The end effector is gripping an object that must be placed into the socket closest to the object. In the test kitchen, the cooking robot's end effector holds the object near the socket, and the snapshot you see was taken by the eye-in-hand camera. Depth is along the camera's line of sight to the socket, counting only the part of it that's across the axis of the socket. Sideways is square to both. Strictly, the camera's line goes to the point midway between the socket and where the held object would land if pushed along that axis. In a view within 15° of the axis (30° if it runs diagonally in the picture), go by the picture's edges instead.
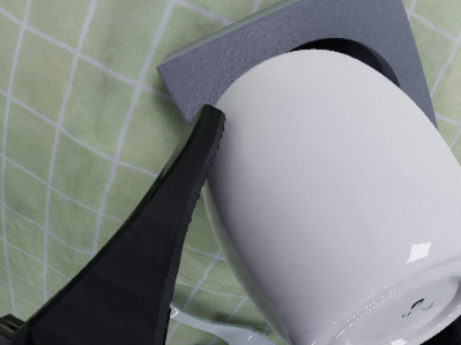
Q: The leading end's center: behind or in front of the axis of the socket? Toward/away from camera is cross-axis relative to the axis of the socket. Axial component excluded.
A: in front
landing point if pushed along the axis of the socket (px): (293,123)
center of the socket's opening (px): (329,122)
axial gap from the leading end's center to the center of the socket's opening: 25.5 mm
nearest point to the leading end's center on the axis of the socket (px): (349,148)
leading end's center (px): (307,150)
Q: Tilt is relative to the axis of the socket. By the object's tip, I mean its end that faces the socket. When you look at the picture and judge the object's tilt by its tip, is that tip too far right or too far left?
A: The tip is too far left.
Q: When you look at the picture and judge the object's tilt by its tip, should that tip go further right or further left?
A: The tip should go further right.
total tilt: 2.0°
